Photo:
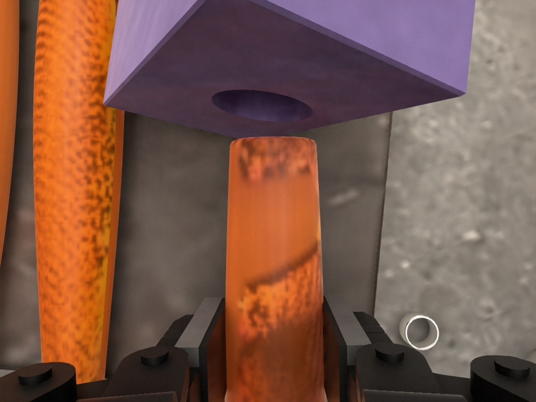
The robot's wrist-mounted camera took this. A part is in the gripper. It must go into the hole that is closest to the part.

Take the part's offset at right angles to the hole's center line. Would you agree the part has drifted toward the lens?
Yes

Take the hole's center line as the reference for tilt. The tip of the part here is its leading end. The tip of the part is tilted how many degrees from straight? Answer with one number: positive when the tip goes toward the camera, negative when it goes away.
+8°

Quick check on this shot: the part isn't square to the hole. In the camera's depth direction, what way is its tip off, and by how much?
Toward the camera, 8°

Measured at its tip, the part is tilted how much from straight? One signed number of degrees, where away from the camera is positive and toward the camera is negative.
-8°

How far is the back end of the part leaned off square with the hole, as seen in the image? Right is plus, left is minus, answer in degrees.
8°

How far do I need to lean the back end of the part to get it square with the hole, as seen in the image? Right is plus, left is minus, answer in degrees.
-8°

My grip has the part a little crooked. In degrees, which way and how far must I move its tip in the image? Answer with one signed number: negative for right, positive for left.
-8°

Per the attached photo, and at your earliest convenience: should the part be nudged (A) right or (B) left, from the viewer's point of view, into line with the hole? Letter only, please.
B

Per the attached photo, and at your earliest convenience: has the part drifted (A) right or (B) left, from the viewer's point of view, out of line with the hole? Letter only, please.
A

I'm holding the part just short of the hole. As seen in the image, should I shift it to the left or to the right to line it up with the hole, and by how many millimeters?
To the left, 3.9 mm
